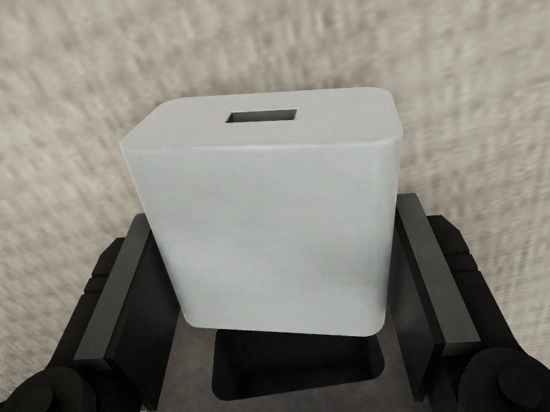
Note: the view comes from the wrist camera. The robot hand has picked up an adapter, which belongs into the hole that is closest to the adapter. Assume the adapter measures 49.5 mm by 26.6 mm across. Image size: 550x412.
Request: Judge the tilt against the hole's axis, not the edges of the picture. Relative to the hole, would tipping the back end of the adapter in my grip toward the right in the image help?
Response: No

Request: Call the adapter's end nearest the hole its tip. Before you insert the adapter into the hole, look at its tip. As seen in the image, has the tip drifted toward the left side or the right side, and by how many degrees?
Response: The left side, 3 degrees

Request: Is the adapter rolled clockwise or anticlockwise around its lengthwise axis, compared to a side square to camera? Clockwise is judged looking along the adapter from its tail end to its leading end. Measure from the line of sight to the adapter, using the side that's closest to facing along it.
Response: Clockwise

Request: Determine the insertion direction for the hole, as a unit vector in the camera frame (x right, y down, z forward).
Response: [0.16, 0.81, 0.57]

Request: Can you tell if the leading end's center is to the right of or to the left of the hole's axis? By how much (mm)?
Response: Left, 0.6 mm

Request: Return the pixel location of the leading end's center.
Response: [288, 329]

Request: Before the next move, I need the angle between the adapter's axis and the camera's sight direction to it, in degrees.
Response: 37°

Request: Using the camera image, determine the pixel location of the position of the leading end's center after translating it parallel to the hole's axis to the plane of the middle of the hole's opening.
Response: [293, 352]

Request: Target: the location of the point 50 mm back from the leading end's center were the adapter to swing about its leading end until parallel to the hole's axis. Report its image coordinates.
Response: [254, 184]

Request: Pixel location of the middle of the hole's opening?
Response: [294, 346]

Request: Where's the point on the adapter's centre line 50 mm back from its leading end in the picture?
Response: [268, 181]

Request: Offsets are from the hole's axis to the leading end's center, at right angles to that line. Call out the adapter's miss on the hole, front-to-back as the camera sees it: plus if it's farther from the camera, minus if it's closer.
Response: -1.9 mm

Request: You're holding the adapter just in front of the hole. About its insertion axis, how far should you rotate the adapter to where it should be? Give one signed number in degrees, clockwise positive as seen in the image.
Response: -12°

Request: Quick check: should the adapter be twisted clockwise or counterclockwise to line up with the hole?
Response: counterclockwise

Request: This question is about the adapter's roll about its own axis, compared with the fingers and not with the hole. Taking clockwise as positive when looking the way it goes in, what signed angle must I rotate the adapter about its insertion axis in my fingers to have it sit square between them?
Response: -7°

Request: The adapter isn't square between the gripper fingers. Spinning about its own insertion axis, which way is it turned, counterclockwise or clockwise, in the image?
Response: clockwise

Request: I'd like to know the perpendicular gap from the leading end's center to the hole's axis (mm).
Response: 2.0 mm
